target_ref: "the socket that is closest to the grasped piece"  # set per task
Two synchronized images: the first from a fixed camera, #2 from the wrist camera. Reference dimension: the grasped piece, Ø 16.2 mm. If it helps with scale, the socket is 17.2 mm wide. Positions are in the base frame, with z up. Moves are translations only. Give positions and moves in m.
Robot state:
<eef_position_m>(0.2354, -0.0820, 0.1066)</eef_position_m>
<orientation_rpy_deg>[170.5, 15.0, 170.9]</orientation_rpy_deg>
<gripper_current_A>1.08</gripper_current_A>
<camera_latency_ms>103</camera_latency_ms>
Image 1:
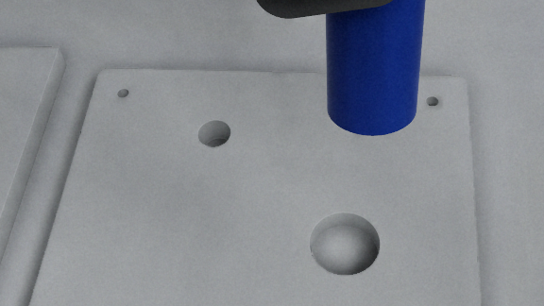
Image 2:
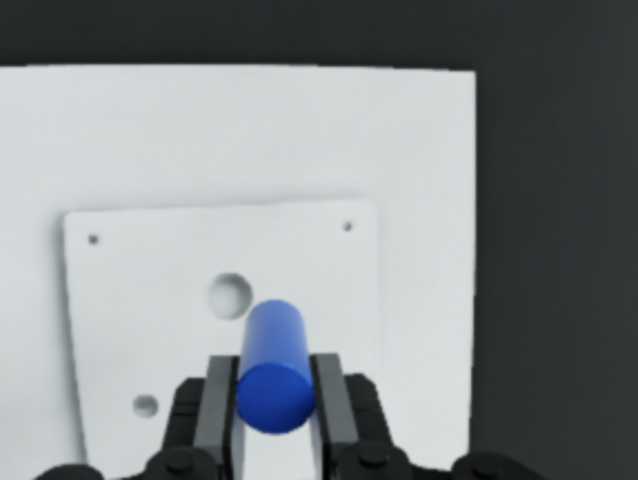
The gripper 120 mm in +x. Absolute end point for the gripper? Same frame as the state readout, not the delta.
(0.3554, -0.0820, 0.1066)
